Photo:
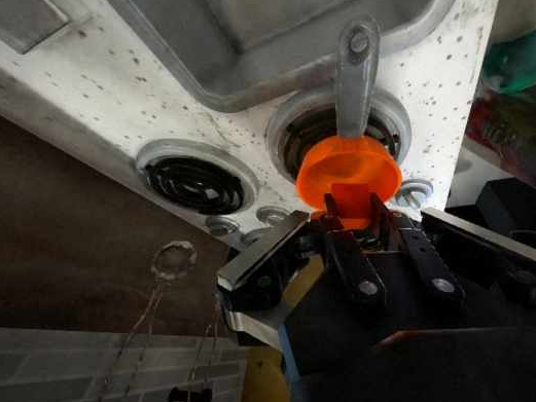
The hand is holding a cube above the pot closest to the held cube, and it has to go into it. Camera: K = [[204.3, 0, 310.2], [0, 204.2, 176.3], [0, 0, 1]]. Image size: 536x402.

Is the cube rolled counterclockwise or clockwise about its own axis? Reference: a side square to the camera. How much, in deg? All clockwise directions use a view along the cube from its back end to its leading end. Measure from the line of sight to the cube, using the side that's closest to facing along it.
clockwise, 14°

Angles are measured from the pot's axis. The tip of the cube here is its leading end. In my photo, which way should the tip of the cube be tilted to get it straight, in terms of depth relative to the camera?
Away from the camera

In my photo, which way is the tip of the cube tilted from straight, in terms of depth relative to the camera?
Toward the camera

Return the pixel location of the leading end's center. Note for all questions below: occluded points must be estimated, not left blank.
(347, 191)

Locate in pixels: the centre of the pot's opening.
(347, 188)

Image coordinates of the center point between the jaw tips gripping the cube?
(348, 203)

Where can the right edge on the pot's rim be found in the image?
(398, 183)

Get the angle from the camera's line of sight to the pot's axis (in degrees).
54°

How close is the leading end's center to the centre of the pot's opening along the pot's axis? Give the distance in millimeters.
3 mm

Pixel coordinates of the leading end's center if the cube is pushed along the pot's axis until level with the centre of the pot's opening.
(346, 188)

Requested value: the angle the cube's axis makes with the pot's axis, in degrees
10°
